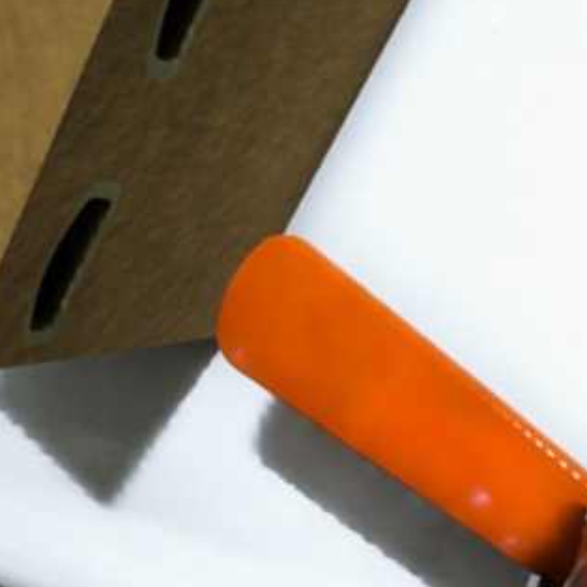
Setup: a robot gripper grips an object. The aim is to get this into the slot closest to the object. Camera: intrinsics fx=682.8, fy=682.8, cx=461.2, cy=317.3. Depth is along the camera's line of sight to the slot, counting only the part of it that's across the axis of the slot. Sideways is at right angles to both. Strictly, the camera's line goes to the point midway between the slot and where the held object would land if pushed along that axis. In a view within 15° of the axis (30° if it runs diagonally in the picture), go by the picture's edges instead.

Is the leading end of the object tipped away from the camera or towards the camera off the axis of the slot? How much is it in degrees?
0°
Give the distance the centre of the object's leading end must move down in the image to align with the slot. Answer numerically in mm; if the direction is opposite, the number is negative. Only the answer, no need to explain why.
13.9
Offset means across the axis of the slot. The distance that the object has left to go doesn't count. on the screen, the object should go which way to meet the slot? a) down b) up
a
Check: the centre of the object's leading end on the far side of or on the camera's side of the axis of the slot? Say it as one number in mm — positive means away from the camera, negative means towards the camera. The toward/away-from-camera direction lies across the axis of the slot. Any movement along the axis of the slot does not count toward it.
4.5
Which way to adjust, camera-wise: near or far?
Near.
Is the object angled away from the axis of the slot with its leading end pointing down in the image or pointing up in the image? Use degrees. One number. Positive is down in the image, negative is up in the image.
1
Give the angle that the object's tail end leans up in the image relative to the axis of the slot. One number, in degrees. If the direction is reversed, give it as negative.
1
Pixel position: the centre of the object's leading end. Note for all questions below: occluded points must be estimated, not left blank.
(236, 281)
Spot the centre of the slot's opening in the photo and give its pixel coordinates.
(65, 266)
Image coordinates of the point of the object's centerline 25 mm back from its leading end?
(362, 375)
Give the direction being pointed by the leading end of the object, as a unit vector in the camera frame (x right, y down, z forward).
[-0.80, -0.56, 0.21]
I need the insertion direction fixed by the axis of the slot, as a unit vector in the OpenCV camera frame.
[-0.79, -0.57, 0.23]
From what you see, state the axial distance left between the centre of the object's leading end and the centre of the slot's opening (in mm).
19.5
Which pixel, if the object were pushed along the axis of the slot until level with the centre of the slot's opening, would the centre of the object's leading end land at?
(147, 212)
